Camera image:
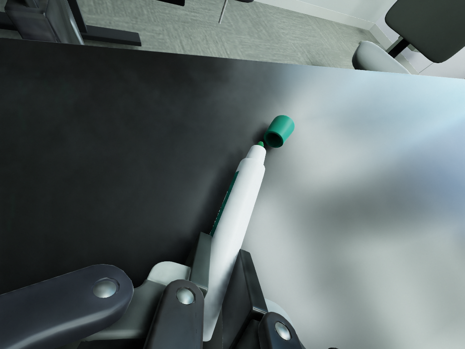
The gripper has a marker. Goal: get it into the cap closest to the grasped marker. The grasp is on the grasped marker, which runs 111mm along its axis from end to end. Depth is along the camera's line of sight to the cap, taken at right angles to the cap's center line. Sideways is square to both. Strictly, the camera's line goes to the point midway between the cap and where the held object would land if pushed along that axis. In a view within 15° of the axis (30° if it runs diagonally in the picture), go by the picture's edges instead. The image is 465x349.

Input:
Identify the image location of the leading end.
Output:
[261, 142]
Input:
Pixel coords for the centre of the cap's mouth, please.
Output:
[273, 139]
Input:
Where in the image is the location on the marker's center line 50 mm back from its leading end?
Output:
[238, 205]
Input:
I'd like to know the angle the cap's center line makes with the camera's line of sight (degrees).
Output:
43°
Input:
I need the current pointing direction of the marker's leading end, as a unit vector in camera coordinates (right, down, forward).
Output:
[0.34, -0.82, 0.46]
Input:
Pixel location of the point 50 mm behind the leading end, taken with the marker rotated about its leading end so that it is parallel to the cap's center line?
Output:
[220, 192]
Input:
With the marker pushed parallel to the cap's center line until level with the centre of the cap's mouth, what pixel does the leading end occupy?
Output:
[270, 130]
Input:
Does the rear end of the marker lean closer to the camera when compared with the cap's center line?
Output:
no
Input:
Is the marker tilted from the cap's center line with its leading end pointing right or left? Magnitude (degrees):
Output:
left, 14°
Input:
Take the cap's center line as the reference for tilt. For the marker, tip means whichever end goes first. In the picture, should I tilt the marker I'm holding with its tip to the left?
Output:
No
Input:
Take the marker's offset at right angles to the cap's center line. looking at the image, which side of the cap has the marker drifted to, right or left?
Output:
left
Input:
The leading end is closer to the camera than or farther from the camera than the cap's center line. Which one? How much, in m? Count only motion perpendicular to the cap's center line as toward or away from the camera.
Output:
closer, 0.0057 m
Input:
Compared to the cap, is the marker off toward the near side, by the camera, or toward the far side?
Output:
Toward the near side, 5.7 mm.
